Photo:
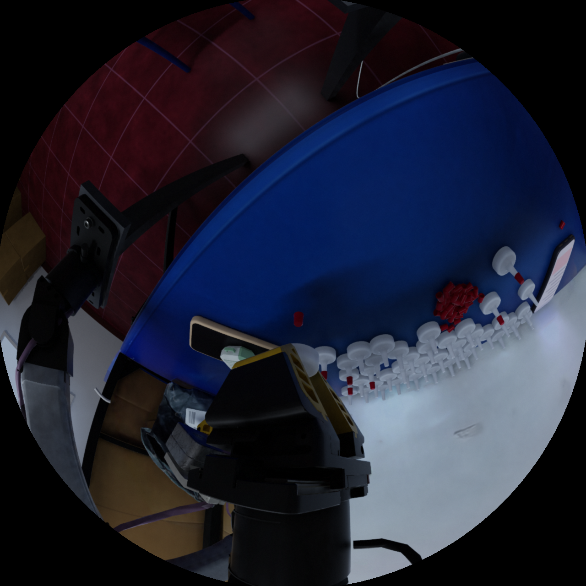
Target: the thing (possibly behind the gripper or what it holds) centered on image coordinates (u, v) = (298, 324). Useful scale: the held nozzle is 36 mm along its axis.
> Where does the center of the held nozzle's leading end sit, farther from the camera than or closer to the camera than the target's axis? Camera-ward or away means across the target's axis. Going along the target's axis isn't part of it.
farther
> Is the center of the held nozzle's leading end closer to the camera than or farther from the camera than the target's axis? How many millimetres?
farther, 6 mm
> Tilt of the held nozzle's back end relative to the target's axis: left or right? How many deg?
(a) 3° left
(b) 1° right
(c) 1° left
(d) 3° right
a
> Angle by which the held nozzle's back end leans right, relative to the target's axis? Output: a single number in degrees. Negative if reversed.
-3
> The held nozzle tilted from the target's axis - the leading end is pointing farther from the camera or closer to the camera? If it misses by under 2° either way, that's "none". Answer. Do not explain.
farther
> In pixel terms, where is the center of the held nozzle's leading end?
[297, 356]
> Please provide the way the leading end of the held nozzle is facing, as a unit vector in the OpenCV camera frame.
[0.11, -0.61, 0.78]
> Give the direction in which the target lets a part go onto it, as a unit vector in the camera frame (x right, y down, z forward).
[0.06, -0.68, 0.73]
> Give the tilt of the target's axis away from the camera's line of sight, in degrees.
52°
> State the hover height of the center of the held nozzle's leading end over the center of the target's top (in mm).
25 mm
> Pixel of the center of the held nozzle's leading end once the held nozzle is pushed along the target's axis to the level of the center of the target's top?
[299, 329]
